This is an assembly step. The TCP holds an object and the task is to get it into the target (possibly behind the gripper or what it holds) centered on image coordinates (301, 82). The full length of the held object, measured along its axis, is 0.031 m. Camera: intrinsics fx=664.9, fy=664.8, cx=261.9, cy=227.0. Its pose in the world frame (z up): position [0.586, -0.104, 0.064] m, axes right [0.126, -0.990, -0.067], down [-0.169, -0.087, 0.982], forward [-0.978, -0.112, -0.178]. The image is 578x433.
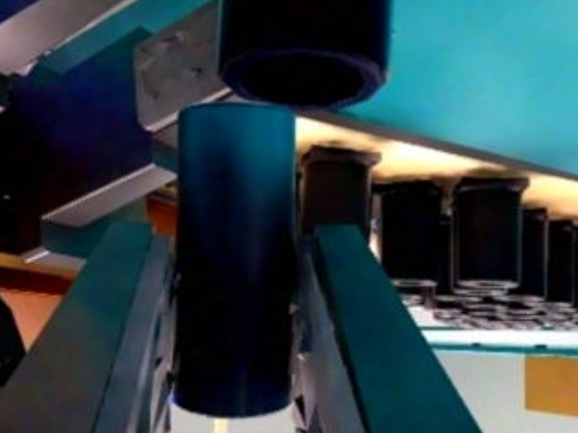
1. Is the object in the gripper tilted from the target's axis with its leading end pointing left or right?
Left

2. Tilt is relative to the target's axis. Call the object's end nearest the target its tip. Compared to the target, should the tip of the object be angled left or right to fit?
Right.

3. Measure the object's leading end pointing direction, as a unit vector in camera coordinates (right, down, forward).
[0.01, -1.00, 0.00]

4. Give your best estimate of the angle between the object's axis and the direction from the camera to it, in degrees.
80°

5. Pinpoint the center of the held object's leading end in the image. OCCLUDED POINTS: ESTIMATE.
[237, 111]

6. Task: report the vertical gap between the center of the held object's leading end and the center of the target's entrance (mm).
4 mm

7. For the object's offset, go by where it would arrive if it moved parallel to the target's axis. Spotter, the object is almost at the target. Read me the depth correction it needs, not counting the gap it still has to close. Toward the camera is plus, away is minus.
-2 mm

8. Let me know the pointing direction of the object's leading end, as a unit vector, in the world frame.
[0.17, 0.07, -0.98]

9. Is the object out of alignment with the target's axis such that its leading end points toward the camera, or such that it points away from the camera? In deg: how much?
Toward, 10°

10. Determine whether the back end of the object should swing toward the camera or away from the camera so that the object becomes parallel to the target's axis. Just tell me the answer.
Toward

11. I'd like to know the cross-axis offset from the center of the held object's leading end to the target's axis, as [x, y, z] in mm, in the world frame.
[-1.0, -6.9, 0.0]

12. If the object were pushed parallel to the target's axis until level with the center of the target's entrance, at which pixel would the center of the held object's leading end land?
[240, 72]

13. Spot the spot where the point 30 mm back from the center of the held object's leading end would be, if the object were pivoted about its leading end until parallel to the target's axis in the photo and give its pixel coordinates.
[214, 402]

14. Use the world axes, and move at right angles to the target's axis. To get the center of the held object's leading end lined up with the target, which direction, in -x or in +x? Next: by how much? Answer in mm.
-x, 1 mm

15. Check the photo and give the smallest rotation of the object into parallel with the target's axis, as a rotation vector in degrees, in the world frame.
[-4, 10, 0]

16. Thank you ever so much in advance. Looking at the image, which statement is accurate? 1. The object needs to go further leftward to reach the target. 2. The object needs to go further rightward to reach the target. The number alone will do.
2

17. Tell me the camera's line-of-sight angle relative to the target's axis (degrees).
67°

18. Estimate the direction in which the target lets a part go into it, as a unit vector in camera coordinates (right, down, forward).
[0.07, -0.98, 0.18]

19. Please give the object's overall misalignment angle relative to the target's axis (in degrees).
10°

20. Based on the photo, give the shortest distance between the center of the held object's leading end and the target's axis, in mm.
7 mm
